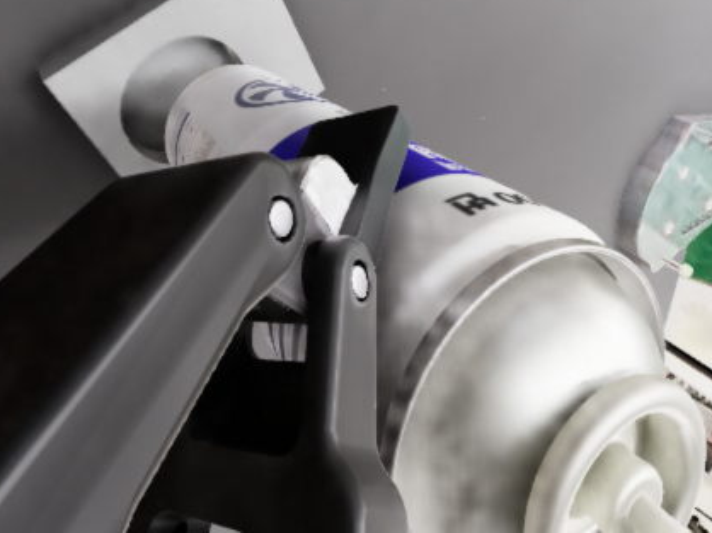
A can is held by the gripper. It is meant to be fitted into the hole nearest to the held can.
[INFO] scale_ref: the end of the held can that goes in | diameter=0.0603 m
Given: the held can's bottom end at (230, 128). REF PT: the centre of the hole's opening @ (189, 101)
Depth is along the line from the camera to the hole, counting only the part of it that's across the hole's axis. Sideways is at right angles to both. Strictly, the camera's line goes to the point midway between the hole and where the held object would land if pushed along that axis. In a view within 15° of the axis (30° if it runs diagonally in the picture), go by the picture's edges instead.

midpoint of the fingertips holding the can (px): (425, 219)
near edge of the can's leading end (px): (184, 85)
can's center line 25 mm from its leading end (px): (248, 145)
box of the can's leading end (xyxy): [165, 64, 289, 191]
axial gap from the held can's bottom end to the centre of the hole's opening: 13 mm
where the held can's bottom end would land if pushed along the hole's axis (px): (218, 117)
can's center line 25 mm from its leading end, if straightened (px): (256, 152)
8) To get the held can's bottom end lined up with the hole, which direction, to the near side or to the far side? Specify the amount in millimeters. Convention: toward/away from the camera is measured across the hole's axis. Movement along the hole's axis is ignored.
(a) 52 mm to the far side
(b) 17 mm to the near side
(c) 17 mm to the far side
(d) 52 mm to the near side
b
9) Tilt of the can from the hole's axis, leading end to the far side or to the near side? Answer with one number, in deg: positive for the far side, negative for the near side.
12
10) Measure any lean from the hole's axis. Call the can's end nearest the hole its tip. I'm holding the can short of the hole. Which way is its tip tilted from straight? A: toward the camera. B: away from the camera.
B
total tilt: 12°
